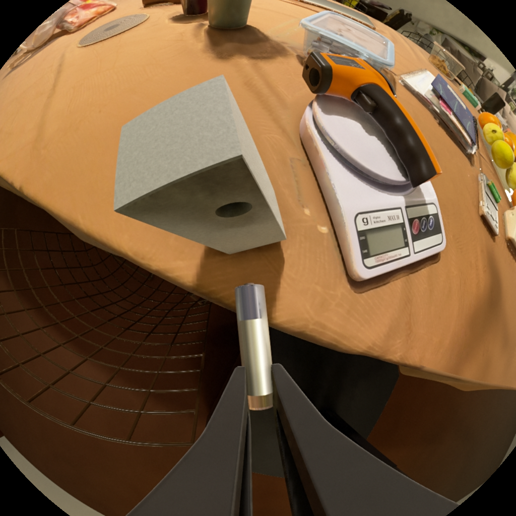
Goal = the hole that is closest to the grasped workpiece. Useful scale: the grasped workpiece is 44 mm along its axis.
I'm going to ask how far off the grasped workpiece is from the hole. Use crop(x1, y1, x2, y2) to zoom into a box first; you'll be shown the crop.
crop(130, 160, 370, 400)
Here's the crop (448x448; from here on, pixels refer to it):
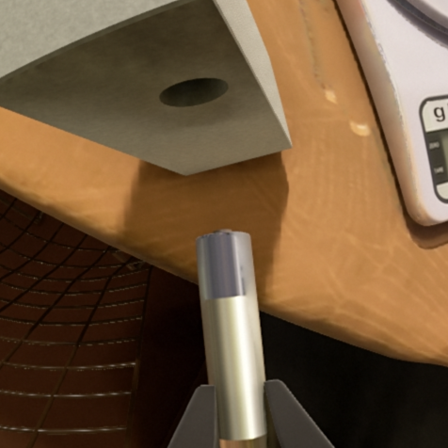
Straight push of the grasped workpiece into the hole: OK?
Not yet. Tilt the grasped workpiece's tail end 7° to the right and 8° away from the viewer, pivoting on its leading end. Then push it straight in.
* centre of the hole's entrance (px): [194, 92]
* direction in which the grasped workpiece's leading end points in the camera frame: [-0.10, -0.95, 0.29]
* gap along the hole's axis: 28.1 mm
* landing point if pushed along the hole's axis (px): [194, 93]
